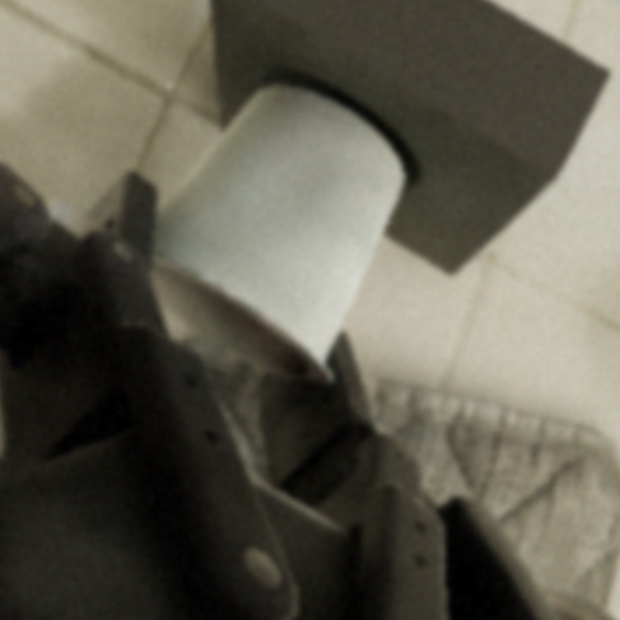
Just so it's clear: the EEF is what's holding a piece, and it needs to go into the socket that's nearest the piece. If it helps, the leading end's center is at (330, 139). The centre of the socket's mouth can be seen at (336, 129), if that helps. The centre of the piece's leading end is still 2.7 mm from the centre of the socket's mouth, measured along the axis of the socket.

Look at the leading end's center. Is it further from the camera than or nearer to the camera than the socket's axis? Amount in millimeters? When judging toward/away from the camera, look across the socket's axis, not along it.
Hard to tell from this view: somewhere between 2.0 mm nearer and 8.0 mm further. I'd look again from closer, or from another side.
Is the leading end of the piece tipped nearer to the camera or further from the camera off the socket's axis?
Further
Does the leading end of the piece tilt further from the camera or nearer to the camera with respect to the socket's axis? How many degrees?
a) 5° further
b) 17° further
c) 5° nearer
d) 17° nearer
a
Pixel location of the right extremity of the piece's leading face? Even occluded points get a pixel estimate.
(403, 184)
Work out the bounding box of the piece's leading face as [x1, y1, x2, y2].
[255, 81, 407, 191]
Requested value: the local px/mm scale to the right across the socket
4.8
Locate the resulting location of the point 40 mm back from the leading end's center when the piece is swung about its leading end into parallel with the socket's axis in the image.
(222, 298)
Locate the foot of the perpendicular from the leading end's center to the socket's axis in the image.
(329, 139)
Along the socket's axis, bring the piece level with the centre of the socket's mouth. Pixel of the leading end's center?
(336, 128)
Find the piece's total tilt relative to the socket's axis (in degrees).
6°
